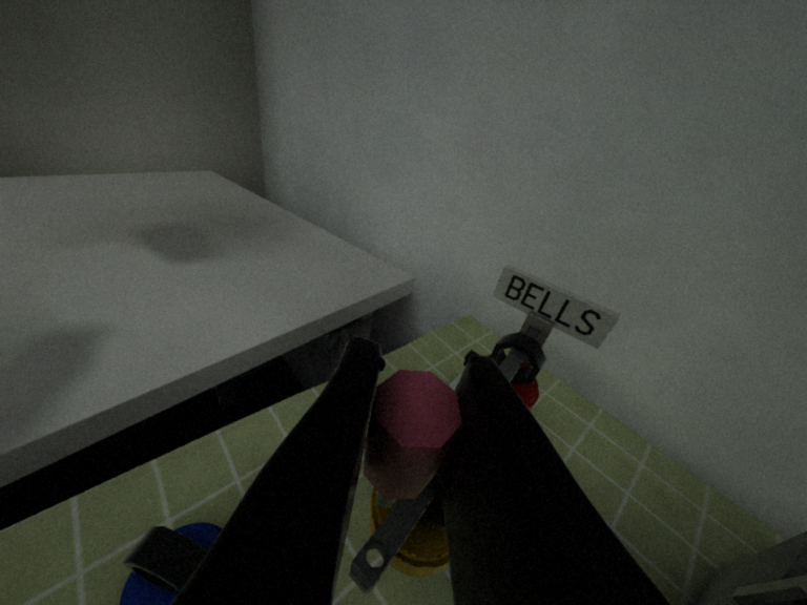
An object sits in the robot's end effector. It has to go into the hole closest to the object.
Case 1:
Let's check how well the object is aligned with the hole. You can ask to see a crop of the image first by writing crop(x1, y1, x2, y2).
crop(270, 400, 470, 600)
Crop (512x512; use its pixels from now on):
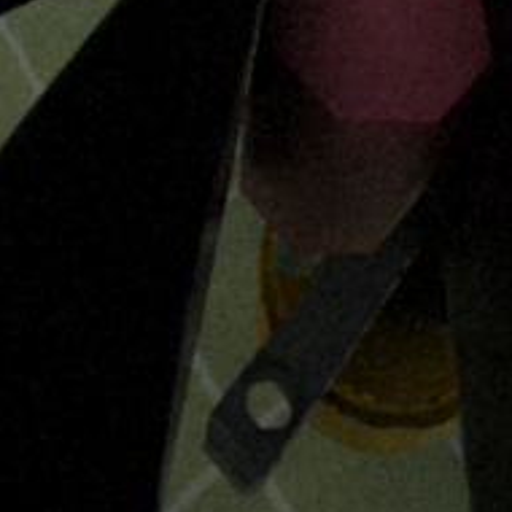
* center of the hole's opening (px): (272, 394)
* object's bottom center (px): (290, 265)
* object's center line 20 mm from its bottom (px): (318, 184)
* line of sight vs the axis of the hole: 17 degrees
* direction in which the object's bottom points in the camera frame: [-0.17, 0.76, 0.63]
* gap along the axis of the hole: 29 mm
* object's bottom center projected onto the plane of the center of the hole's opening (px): (259, 367)
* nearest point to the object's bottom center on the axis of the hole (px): (307, 294)

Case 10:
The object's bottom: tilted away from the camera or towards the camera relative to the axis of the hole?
away

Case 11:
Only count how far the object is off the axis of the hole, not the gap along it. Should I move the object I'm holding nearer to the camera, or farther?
I should move it nearer.

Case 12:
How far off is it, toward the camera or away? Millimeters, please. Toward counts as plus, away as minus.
-2 mm
